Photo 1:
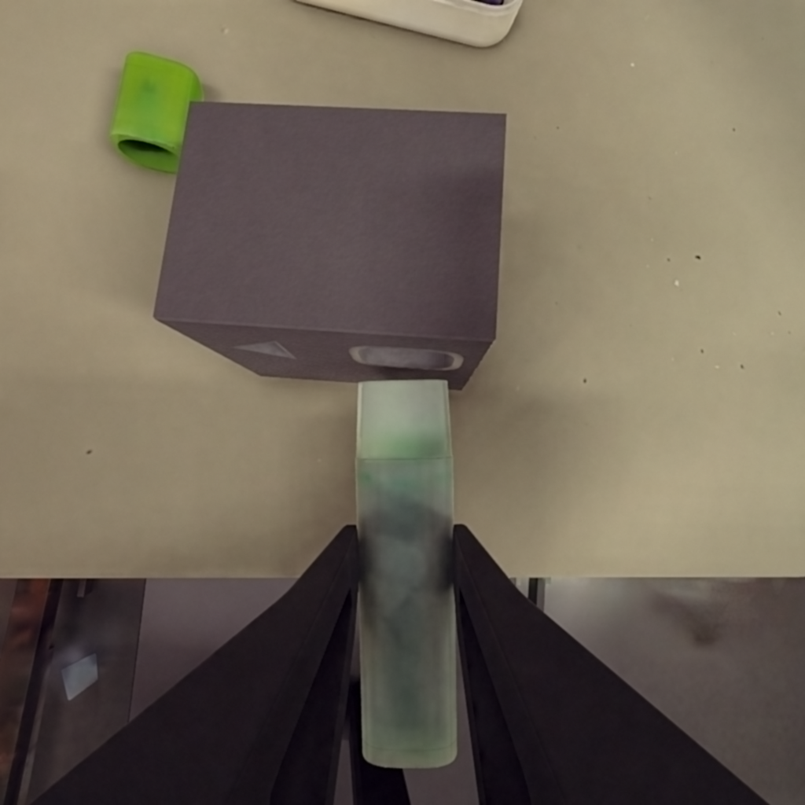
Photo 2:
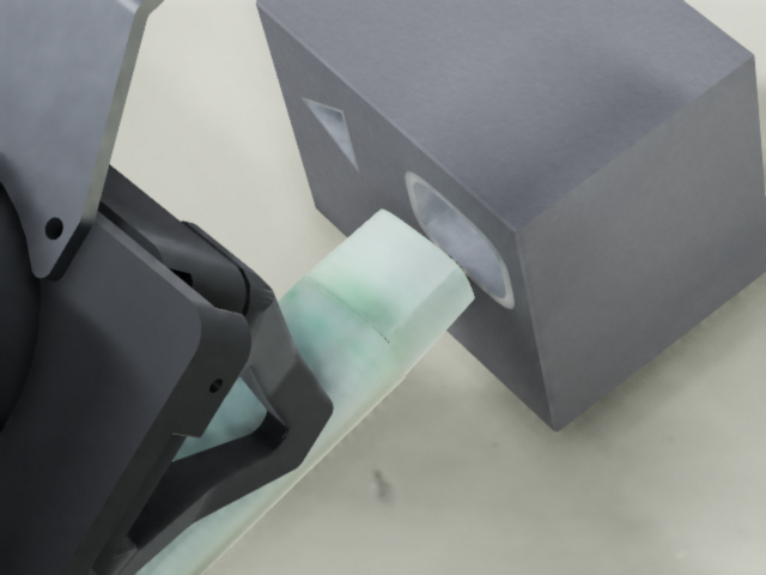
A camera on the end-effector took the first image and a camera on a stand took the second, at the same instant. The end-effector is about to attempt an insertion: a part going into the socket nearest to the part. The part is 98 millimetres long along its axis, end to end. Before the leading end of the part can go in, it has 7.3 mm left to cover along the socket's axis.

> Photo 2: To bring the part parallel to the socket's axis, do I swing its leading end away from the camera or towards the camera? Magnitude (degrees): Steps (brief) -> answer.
Leading end at (427, 254)
30 mm back along its center line: (318, 361)
If it were straight, that would be at (304, 344)
The difference has a component of 1.4 px away from the camera
At about 1.23 px/mm, that's 1.4 / 1.23 = 1.1 mm
Its rear end leans asin(1.1 / 30) = 2° that way, so its leading end points towards the camera
Answer: Away, 2°
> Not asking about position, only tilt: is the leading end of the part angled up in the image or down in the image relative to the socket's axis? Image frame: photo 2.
Up
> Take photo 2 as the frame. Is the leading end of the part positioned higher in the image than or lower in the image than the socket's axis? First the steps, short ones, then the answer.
Leading end at (427, 254), socket at (459, 240)
Gap along the axis ≈ 7.3 mm
Pushed straight in, it lands at (456, 232)
Its miss has a component of 7.7 px up in the image
Scale that way ≈ 5.18 px/mm
Offset = 7.7 / 5.18 = 1.5 mm
Answer: Higher
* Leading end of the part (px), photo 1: (403, 382)
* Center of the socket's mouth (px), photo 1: (406, 359)
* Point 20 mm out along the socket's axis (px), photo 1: (400, 428)
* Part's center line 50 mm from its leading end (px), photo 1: (406, 563)
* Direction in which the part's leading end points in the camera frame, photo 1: [-0.02, -1.00, 0.03]
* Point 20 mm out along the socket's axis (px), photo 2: (378, 299)
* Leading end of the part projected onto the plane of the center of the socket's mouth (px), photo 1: (405, 357)
